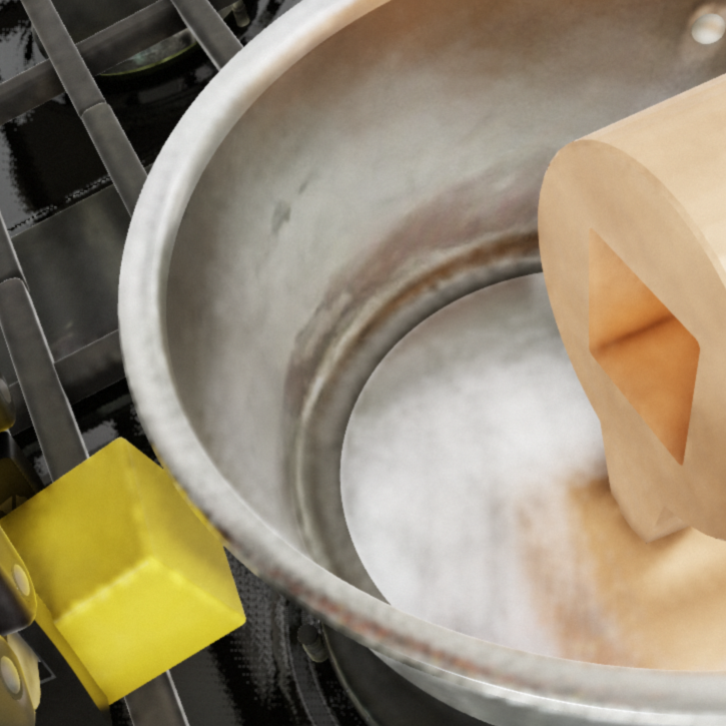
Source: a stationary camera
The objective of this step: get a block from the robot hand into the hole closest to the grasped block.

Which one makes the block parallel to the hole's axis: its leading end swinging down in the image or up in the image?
down
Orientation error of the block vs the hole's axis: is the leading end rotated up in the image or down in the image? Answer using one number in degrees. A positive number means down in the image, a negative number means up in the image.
-9
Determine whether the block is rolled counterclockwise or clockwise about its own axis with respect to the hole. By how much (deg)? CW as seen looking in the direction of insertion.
counterclockwise, 2°
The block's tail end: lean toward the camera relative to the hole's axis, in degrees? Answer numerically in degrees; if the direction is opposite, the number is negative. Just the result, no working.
-11
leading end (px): (185, 528)
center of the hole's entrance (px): (636, 348)
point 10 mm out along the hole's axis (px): (578, 373)
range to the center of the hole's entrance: 15.4 cm
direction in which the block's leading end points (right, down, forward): [0.81, -0.53, -0.24]
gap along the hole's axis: 79 mm
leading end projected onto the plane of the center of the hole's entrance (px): (631, 337)
